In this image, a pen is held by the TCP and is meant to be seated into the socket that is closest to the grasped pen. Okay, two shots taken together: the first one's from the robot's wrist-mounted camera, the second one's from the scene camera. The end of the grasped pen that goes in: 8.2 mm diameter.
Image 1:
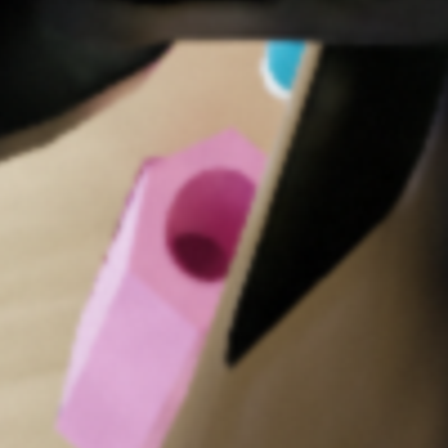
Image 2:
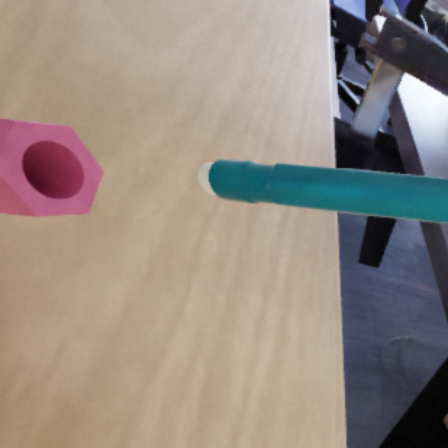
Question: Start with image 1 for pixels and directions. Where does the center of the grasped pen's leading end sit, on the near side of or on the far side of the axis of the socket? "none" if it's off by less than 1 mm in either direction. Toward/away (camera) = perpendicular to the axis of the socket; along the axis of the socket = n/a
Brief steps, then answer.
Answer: Image 1: leading end at (288, 69), socket at (216, 223)
Image 2: leading end at (210, 178), socket at (54, 170)
Let g be the gap along the axis, d the offset away from image 1's camera, and s the offset to the right in image 1
s ≈ -0.1 mm
In image 1 it looks 13.9 mm out along the axis: 0.45 g + 0.89 d = 13.9
In image 2 it looks 22.1 mm out along the axis: 0.66 g + 0.2 d - 0.73 s = 22.1
Solving: g = 33.8 mm, d = -1.5 mm
So: Near side

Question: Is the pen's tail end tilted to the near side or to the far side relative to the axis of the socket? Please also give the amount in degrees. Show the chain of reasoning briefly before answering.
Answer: Leading end at (288, 69)
10 mm back along its center line: (325, 24)
If it were straight, that would be at (315, 14)
The difference has a component of 3.5 px to the near side
At about 9.78 px/mm, that's 3.5 / 9.78 = 0.4 mm
Its tail end leans asin(0.4 / 10) = 2° that way, so its leading end points to the far side
So: 2° to the near side

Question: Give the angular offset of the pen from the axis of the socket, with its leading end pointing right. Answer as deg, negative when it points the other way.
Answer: -8

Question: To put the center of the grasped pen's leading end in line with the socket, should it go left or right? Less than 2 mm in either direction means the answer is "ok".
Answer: ok
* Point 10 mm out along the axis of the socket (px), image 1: (238, 177)
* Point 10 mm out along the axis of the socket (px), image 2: (100, 175)
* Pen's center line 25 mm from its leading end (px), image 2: (317, 189)
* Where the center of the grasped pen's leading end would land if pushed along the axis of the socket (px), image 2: (52, 162)
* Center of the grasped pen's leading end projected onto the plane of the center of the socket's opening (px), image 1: (208, 236)
